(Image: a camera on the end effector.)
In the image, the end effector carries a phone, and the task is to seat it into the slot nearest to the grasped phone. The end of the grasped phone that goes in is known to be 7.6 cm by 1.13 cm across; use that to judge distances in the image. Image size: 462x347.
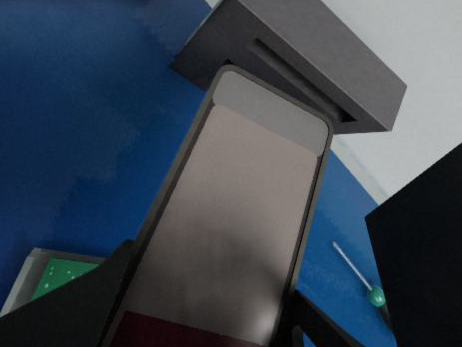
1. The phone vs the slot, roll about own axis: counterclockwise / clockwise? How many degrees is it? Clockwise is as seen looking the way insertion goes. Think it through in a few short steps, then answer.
Across its leading end, its midline runs from [227, 66] to [325, 120]
Matched to the slot, that would run from [230, 63] to [321, 122]
So it's rolled about 7° counterclockwise
So: 7° counterclockwise
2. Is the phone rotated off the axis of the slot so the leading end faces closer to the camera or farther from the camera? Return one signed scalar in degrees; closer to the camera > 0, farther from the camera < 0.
-5
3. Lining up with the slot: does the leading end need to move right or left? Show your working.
Leading end at [279, 95], slot at [304, 85]
Gap along the axis ≈ 12.5 mm
Pushed straight in, it lands at [288, 78]
Its miss has a component of 17.3 px left
Scale that way ≈ 1.7 px/mm
Offset = 17.3 / 1.7 = 10.2 mm
So: Right
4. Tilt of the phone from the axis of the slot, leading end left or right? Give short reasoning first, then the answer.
Leading end at [279, 95]
50 mm back along its center line: [249, 177]
If it were straight, that would be at [237, 173]
The difference has a component of 13.0 px right
At about 1.96 px/mm, that's 13.0 / 1.96 = 6.6 mm
Its tail end leans asin(6.6 / 50) = 8° that way, so its leading end points left
So: Left
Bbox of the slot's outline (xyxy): [245, 37, 357, 122]
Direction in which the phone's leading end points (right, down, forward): [0.30, -0.85, 0.44]
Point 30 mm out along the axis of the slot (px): [282, 128]
